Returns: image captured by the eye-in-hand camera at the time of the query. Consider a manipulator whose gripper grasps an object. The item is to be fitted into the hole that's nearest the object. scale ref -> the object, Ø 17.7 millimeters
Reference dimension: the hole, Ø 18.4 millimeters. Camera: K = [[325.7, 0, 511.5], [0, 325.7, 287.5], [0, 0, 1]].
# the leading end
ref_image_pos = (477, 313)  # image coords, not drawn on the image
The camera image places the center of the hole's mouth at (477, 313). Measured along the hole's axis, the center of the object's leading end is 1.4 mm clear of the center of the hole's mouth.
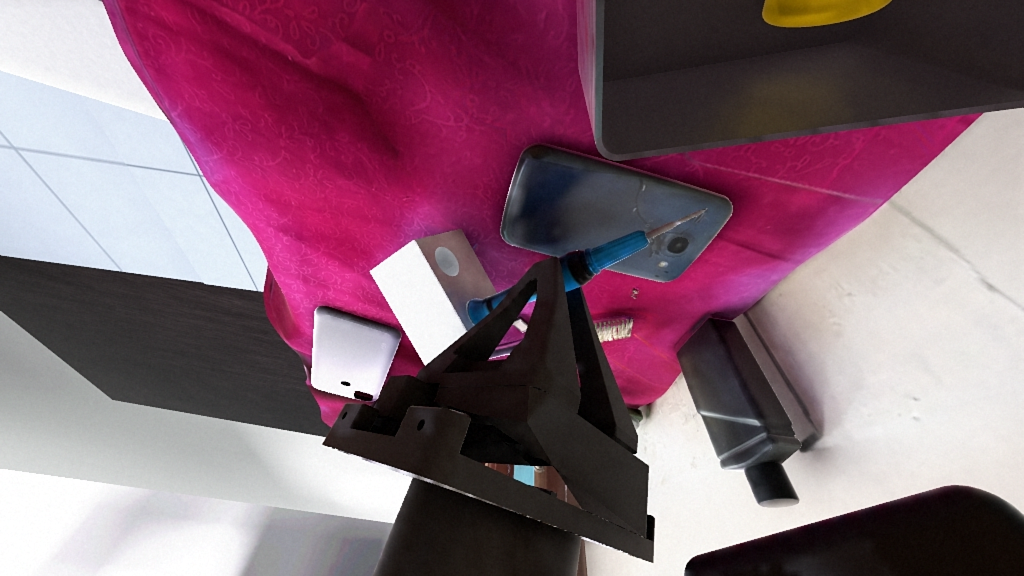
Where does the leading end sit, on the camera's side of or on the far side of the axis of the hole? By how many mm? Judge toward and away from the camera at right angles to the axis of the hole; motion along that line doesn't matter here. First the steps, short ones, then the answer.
Leading end at (477, 313), hole at (477, 313)
Gap along the axis ≈ 1.4 mm
Pushed straight in, it lands at (475, 314)
Its miss has a component of 1.8 px towards the camera
Scale that way ≈ 1.02 px/mm
Offset = 1.8 / 1.02 = 1.8 mm
Answer: 1.8 mm to the camera's side
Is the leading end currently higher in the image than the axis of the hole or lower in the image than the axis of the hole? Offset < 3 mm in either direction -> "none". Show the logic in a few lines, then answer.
Leading end at (477, 313), hole at (477, 313)
Gap along the axis ≈ 1.4 mm
Pushed straight in, it lands at (475, 314)
Its miss has a component of 0.1 px down in the image
Scale that way ≈ 1.74 px/mm
Offset = 0.1 / 1.74 = 0.1 mm
Answer: none
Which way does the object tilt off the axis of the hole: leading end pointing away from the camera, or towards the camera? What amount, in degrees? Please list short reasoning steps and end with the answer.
Leading end at (477, 313)
50 mm back along its center line: (552, 279)
If it were straight, that would be at (552, 277)
The difference has a component of 0.8 px towards the camera
At about 0.72 px/mm, that's 0.8 / 0.72 = 1.1 mm
Its rear end leans asin(1.1 / 50) = 1° that way, so its leading end points away from the camera
Answer: 1° away
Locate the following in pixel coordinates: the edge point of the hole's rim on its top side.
(470, 299)
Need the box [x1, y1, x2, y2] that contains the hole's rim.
[466, 299, 487, 328]
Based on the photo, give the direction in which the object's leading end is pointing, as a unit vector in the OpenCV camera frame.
[-0.79, 0.37, 0.49]
